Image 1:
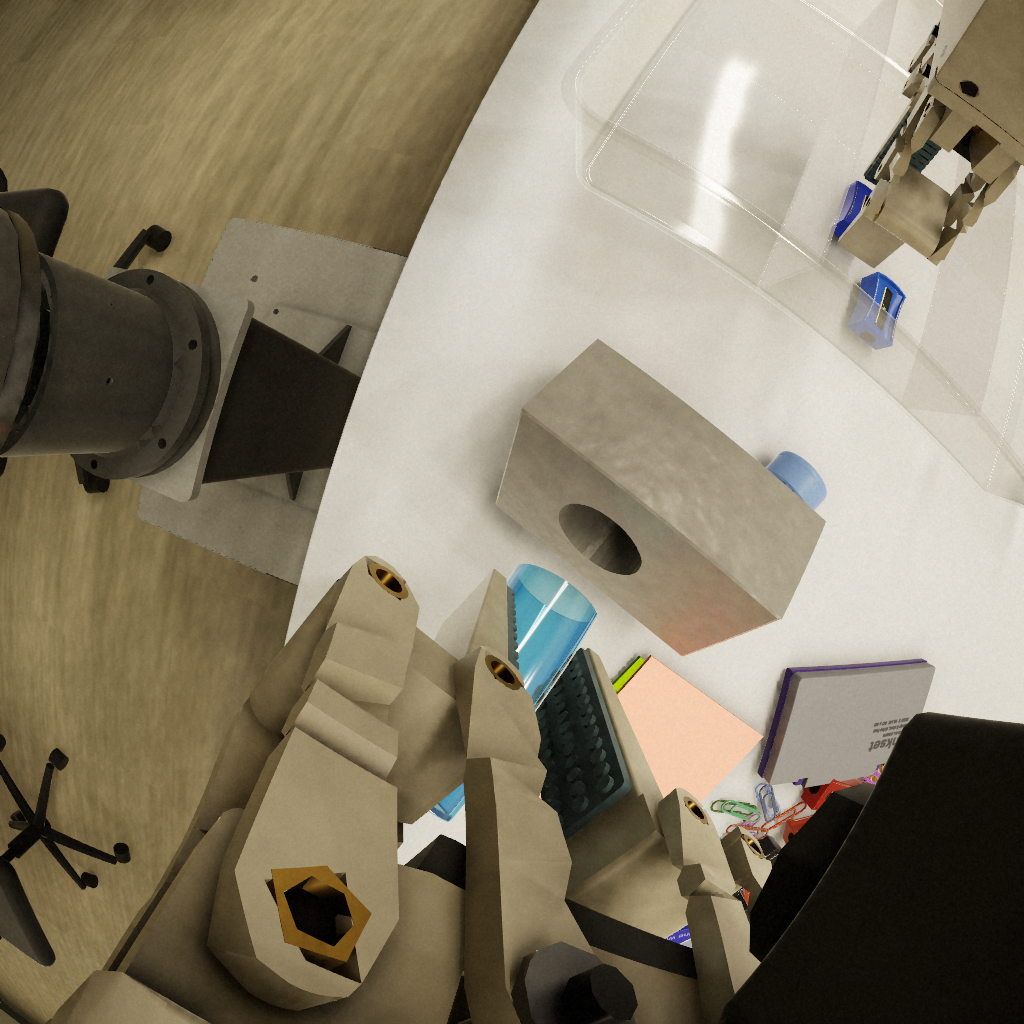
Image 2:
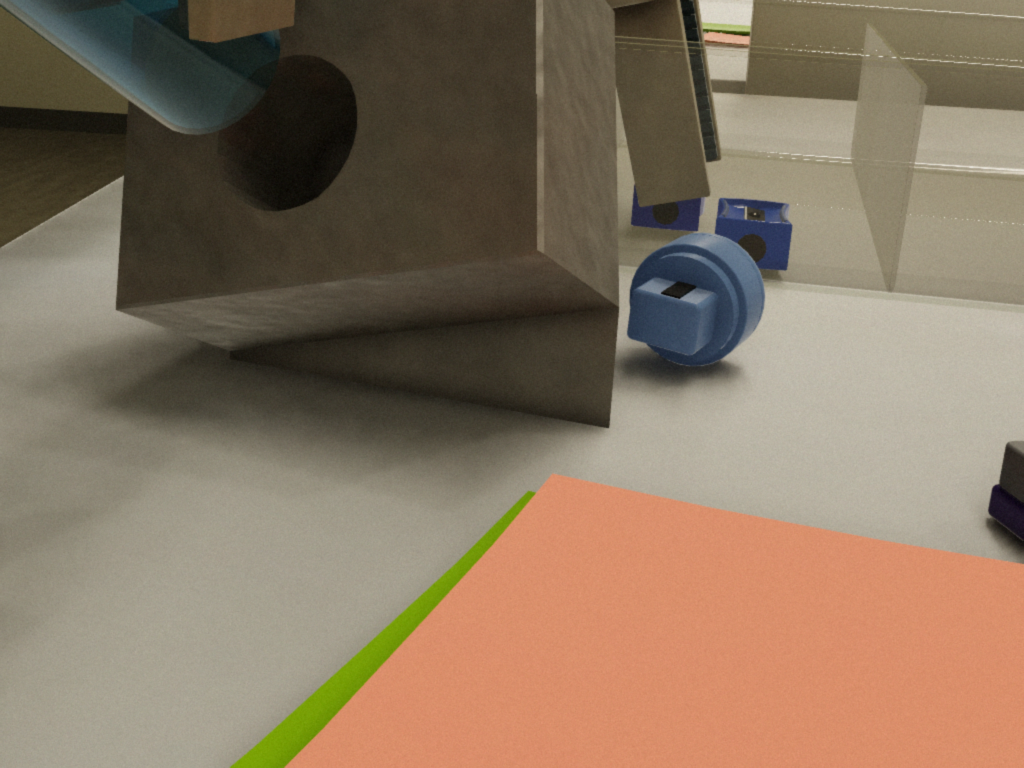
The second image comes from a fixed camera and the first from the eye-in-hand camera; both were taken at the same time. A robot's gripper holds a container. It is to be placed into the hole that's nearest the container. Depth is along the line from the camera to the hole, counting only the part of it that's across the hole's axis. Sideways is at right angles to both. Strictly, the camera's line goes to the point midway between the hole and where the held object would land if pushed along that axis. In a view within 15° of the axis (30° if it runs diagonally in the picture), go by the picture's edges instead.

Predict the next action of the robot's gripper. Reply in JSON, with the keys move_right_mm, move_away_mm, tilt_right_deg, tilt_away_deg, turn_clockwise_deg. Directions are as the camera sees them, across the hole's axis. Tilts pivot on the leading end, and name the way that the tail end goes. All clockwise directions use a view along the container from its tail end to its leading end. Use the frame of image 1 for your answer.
{"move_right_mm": -0.1, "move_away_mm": 4.0, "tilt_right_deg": -5, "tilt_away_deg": 0, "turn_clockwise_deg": 0}
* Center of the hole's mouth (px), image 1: [598, 540]
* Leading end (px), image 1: [555, 595]
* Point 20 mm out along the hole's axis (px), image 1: [557, 591]
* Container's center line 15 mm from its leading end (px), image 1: [523, 640]
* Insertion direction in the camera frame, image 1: [0.63, -0.67, 0.40]
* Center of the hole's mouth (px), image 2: [285, 132]
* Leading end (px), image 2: [208, 58]
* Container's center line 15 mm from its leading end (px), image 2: [156, 16]
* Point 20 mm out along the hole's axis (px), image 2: [217, 88]
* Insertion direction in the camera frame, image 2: [0.40, 0.19, 0.89]
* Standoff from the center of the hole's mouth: 22.6 mm
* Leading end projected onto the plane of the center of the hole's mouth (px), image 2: [286, 110]
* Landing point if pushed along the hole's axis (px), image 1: [603, 535]
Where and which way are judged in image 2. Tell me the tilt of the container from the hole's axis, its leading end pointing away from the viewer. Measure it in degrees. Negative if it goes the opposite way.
4
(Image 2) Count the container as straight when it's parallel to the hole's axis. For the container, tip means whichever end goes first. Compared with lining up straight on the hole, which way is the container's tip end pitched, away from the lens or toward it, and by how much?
Away from the lens, 4°
